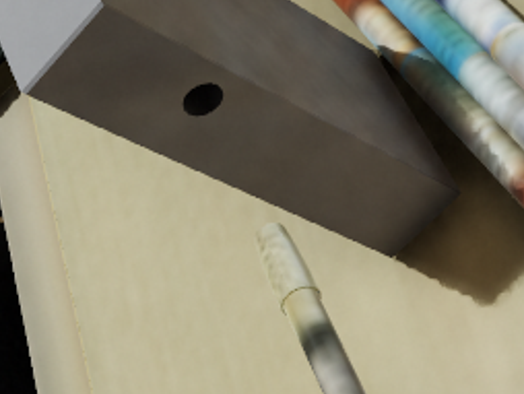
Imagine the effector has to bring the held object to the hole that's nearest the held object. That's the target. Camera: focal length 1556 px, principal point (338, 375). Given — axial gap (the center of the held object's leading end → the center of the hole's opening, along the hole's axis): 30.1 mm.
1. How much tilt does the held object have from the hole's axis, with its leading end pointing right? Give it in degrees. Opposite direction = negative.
1
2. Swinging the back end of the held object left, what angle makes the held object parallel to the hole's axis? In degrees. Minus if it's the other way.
-1
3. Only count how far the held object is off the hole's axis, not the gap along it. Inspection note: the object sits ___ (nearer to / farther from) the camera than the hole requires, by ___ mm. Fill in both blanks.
Farther from, 2.1 mm
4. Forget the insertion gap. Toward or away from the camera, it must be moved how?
Toward the camera
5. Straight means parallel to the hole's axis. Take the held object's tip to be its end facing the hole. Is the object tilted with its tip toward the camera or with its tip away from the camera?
It's tilted 3° with its tip away from the camera.
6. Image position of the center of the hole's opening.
(203, 99)
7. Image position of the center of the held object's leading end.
(268, 233)
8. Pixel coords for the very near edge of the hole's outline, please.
(196, 86)
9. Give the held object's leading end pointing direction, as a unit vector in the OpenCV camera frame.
[-0.35, -0.74, 0.57]
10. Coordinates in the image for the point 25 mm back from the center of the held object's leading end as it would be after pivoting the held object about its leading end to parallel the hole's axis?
(328, 349)
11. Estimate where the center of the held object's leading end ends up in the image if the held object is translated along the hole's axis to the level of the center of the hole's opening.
(204, 108)
